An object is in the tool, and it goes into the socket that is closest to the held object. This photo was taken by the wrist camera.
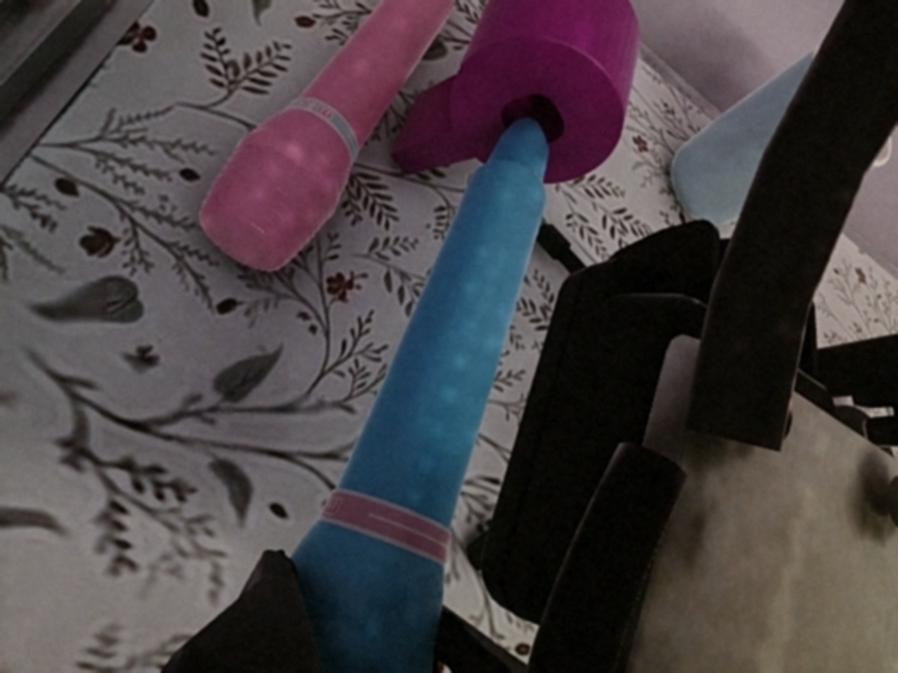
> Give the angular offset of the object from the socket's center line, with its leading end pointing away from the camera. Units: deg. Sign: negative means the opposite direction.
+4
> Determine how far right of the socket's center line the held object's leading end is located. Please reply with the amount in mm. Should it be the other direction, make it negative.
0
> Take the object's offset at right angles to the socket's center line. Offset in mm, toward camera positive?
-3 mm
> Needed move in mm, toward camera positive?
3 mm
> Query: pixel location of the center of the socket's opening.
[532, 122]
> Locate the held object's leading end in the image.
[528, 134]
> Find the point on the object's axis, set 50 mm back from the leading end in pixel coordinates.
[498, 217]
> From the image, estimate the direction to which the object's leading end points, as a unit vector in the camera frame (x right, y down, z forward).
[0.31, -0.84, 0.45]
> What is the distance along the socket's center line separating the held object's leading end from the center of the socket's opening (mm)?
4 mm
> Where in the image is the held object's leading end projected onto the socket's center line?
[530, 129]
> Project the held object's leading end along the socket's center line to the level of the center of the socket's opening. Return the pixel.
[530, 127]
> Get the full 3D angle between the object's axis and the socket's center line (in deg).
4°
